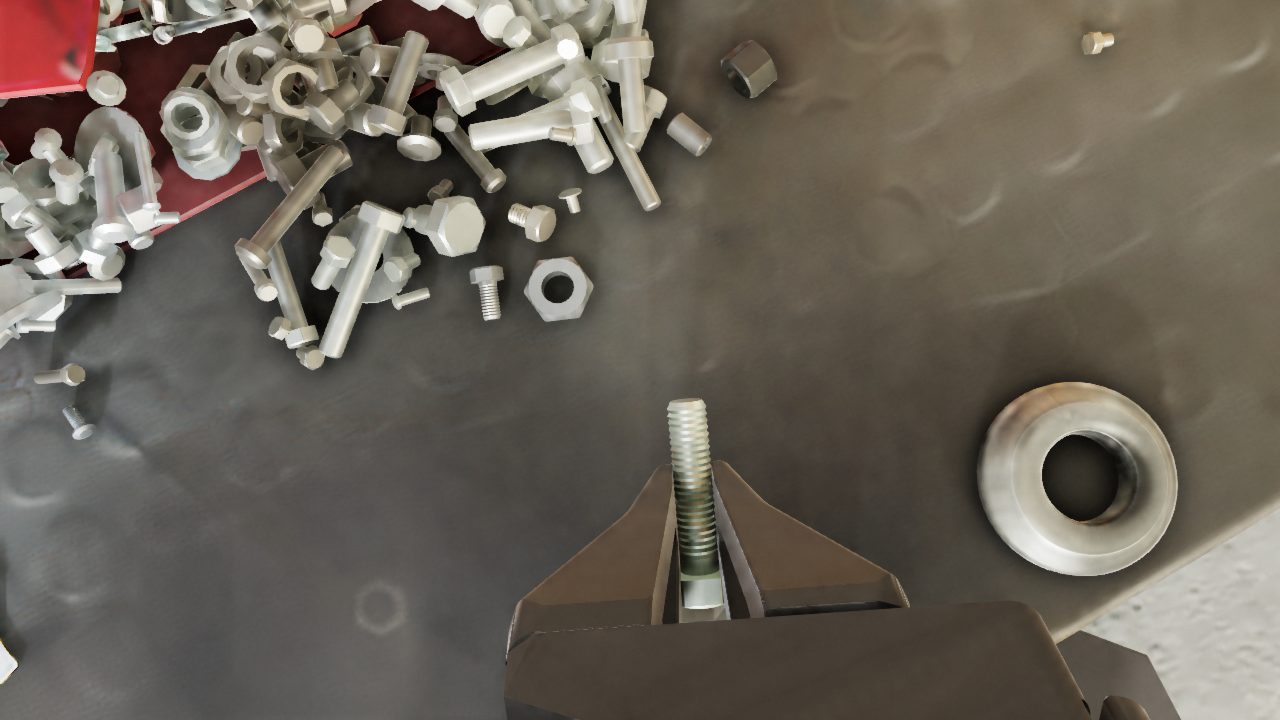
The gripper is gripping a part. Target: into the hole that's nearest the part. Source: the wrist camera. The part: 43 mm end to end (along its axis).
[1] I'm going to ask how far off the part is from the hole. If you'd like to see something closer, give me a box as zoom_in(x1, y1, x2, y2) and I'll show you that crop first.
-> zoom_in(510, 290, 940, 720)
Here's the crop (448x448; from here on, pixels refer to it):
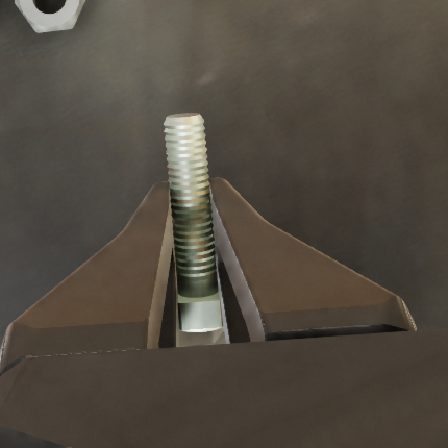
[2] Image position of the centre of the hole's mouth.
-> (191, 322)
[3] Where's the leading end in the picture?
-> (200, 321)
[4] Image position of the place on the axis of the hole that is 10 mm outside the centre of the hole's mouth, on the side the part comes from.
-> (188, 282)
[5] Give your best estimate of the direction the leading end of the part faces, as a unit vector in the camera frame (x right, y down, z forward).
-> [0.09, 0.99, 0.07]
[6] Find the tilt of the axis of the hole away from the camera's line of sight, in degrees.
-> 54°
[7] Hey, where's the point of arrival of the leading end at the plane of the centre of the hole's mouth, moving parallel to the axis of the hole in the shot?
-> (201, 332)
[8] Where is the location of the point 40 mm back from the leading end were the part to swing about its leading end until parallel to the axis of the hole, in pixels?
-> (187, 146)
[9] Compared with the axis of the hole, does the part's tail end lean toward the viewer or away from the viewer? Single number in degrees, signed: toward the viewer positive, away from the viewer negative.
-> -17
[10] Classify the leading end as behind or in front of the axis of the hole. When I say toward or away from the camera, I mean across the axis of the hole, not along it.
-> in front
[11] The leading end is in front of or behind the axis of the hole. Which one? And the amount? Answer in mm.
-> in front, 3.6 mm
